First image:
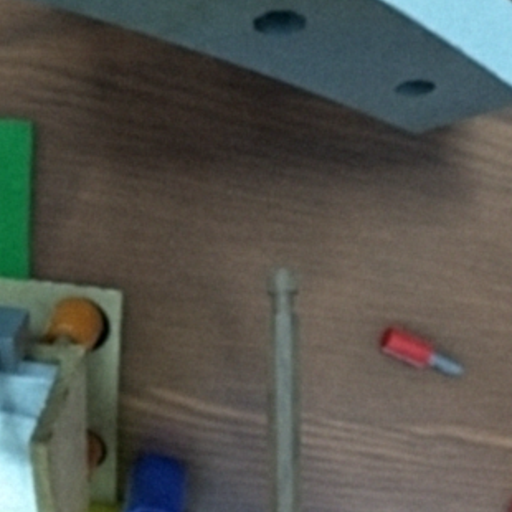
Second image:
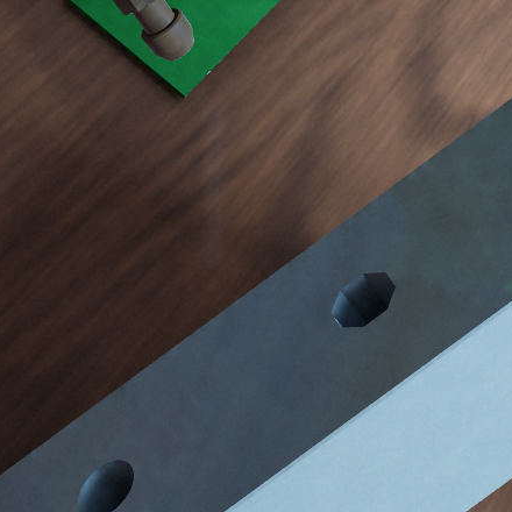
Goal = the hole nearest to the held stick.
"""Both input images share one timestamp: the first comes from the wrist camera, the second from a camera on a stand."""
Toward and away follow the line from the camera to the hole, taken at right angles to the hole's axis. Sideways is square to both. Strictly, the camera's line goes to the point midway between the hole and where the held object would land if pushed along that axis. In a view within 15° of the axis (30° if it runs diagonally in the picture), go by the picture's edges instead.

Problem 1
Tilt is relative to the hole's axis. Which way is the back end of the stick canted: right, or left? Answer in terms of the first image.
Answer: It's canted left.
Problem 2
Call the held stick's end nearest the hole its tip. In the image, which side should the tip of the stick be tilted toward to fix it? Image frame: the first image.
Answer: Left
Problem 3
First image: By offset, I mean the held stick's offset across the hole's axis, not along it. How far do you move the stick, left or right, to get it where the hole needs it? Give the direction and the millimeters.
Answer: 3.0 mm right
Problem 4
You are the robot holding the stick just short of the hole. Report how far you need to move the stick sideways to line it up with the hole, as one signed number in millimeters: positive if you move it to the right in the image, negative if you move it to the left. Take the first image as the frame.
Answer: +3.0 mm
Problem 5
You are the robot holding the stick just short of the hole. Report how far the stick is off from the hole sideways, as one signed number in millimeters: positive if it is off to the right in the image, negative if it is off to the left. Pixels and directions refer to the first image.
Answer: -3.0 mm
